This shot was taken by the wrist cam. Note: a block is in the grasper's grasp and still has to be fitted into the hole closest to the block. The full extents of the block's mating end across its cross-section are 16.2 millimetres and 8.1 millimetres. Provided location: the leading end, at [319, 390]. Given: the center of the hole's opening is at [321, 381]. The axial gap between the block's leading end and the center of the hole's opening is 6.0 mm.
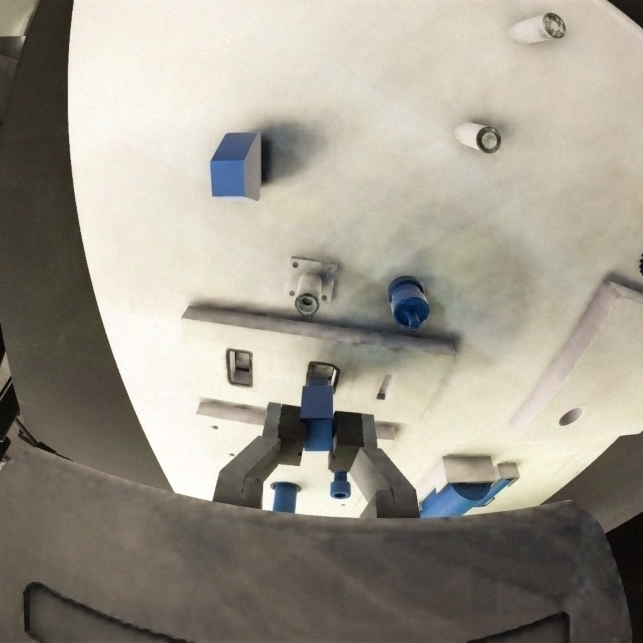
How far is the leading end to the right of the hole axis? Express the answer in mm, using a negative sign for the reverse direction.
-0.6
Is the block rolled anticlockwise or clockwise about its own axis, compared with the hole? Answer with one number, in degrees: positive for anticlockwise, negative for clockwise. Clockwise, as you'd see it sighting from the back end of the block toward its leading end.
11
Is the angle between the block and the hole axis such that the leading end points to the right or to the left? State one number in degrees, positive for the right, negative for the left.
-1
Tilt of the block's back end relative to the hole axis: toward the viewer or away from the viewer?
toward
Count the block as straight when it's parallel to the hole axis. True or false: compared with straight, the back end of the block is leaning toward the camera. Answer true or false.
true
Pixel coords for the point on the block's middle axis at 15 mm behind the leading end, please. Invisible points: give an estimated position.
[318, 417]
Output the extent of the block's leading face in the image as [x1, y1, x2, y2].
[309, 376, 329, 403]
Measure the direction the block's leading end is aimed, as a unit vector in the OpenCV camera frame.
[0.02, -0.56, 0.83]
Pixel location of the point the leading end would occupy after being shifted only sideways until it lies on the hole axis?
[321, 391]
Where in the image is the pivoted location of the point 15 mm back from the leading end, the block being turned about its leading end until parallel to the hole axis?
[317, 418]
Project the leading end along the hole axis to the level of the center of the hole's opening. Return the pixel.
[320, 380]
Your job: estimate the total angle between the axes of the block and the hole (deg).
3
